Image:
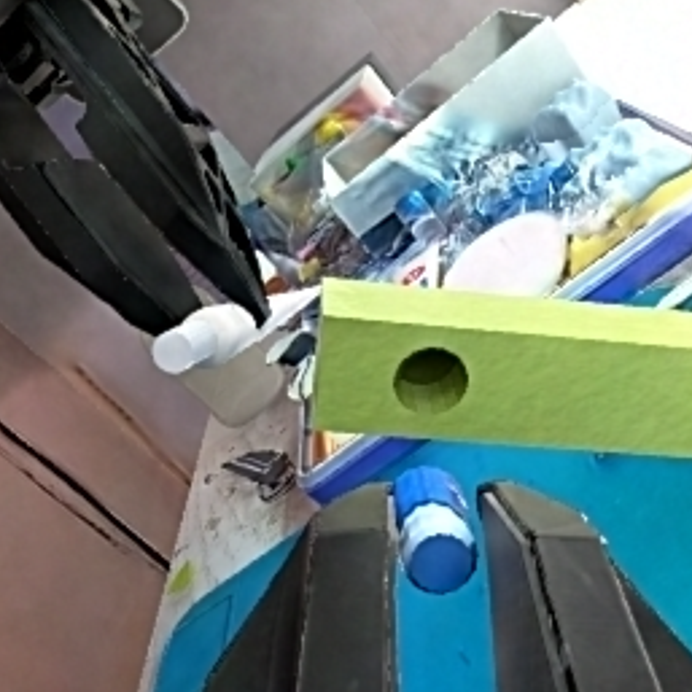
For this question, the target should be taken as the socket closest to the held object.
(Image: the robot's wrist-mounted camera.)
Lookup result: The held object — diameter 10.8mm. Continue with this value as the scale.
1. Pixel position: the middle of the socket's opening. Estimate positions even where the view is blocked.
[431, 381]

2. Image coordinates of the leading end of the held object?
[424, 502]

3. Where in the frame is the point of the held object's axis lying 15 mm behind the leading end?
[437, 547]

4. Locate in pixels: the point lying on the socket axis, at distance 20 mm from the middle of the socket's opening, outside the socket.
[447, 443]

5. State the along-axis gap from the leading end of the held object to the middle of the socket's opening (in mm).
28 mm

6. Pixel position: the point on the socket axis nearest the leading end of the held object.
[454, 471]

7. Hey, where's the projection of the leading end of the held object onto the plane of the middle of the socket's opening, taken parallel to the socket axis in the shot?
[405, 408]

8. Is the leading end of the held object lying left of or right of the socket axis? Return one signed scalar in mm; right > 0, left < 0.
-5

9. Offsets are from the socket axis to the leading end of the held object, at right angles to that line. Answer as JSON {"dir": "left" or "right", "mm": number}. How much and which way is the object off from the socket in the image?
{"dir": "left", "mm": 5}

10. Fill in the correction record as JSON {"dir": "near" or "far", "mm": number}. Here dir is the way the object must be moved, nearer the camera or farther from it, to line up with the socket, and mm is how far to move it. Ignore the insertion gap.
{"dir": "near", "mm": 4}

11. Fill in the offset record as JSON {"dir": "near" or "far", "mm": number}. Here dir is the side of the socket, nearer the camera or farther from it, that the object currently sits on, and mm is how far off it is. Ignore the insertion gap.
{"dir": "far", "mm": 4}

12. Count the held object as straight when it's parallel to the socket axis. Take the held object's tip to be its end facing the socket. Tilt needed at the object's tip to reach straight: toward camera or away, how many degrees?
Toward, 13°
